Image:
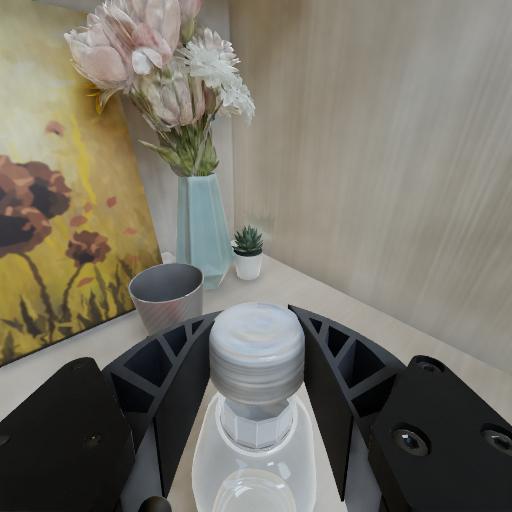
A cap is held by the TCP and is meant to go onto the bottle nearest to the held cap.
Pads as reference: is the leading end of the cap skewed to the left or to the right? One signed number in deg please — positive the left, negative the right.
0
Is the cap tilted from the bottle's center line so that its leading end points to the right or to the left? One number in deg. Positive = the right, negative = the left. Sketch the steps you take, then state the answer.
Leading end at [257, 365]
20 mm back along its center line: [257, 325]
If it were straight, that would be at [258, 330]
The difference has a component of 1.2 px to the left
At about 2.5 px/mm, that's 1.2 / 2.5 = 0.5 mm
Its top leans asin(0.5 / 20) = 1° that way, so its leading end points to the right
Final answer: 1
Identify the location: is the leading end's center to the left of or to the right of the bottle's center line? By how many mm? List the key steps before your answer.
Leading end at [257, 365], bottle at [257, 383]
Gap along the axis ≈ 9.4 mm
Pushed straight on, it lands at [257, 379]
Its miss has a component of 0.3 px to the left
Scale that way ≈ 2.24 px/mm
Offset = 0.3 / 2.24 = 0.1 mm
Final answer: 0.1 mm left
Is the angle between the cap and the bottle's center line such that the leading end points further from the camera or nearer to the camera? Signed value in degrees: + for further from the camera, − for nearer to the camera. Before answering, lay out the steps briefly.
Leading end at [257, 365]
20 mm back along its center line: [257, 325]
If it were straight, that would be at [258, 330]
The difference has a component of 5.5 px further from the camera
At about 1.81 px/mm, that's 5.5 / 1.81 = 3.0 mm
Its top leans asin(3.0 / 20) = 9° that way, so its leading end points nearer to the camera
Final answer: -9
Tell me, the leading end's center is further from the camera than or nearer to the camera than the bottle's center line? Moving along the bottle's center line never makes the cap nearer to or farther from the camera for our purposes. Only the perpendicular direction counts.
Further
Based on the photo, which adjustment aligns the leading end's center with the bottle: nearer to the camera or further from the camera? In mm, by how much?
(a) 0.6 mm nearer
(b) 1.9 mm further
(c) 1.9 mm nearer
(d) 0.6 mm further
c
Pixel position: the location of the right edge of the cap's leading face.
[305, 365]
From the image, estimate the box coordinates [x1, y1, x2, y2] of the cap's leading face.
[209, 335, 305, 407]
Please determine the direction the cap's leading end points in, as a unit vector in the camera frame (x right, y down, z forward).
[0.01, 0.94, 0.33]
